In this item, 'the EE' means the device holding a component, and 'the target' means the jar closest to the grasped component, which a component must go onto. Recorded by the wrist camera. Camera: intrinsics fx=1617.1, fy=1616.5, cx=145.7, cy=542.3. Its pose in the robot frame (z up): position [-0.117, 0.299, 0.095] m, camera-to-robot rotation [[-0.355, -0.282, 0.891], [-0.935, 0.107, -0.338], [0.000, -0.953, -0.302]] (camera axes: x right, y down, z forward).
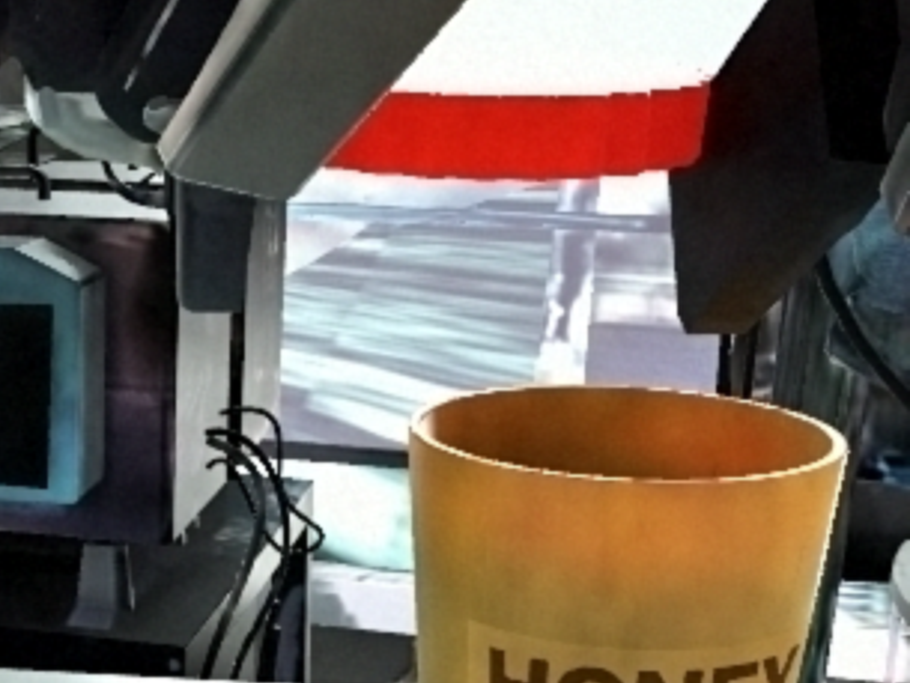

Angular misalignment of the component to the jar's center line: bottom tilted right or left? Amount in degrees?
Left, 2°
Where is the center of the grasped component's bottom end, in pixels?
(455, 140)
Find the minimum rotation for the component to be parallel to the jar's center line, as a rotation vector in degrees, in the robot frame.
[1, 5, 0]
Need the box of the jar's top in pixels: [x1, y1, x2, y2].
[405, 382, 847, 481]
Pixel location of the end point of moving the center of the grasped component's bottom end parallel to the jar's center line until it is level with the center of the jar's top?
(440, 411)
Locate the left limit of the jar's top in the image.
(405, 414)
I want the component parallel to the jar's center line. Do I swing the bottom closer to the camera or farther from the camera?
Closer
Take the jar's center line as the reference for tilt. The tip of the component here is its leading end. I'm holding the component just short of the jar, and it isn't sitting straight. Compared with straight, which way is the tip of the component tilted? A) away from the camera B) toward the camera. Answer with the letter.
A
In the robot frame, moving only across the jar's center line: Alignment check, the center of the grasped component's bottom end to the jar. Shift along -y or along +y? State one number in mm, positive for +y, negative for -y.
-14
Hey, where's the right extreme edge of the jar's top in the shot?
(847, 438)
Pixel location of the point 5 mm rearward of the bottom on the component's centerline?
(460, 91)
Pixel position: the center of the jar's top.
(620, 425)
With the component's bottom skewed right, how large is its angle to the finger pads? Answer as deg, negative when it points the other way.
1
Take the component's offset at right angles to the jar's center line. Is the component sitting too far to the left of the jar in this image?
Yes
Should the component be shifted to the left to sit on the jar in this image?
No
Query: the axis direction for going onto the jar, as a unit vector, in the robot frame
[0.00, 0.00, -1.00]
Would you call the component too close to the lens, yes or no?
No
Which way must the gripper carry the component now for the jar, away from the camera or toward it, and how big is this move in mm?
Toward the camera, 2 mm.
